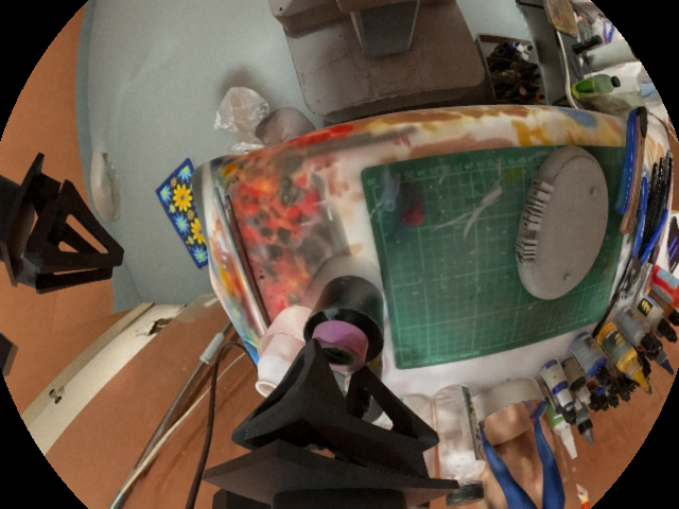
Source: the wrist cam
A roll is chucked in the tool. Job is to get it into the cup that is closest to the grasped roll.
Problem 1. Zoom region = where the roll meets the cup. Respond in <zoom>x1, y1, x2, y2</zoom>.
<zoom>280, 260, 420, 400</zoom>
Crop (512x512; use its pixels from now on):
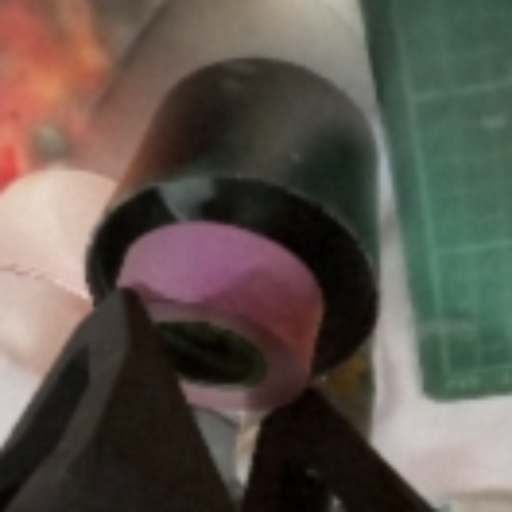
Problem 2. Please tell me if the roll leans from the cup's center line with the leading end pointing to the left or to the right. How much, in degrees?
right, 2°
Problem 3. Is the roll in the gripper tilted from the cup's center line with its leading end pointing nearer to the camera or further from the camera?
nearer
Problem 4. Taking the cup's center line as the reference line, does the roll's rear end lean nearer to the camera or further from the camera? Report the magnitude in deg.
further, 13°
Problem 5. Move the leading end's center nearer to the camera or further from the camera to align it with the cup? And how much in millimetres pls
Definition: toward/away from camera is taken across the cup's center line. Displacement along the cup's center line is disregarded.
further, 7.9 mm
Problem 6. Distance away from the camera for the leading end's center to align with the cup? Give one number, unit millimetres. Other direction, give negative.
7.9
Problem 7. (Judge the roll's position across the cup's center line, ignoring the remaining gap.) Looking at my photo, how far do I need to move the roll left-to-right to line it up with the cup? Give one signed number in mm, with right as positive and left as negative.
+1.5 mm
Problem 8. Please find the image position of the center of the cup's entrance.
(229, 294)
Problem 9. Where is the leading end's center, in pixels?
(223, 286)
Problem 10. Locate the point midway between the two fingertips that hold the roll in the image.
(202, 358)
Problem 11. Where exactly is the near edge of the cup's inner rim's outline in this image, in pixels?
(257, 182)
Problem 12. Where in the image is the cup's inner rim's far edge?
(206, 384)
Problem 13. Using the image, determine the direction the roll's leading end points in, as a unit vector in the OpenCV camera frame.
[0.23, -0.58, 0.78]
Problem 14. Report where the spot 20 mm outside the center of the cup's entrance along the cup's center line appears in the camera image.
(213, 361)
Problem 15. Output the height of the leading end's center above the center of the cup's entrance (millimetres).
6.1 mm
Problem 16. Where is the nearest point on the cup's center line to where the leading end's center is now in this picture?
(224, 314)
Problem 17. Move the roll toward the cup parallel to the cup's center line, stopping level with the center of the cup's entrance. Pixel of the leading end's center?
(228, 267)
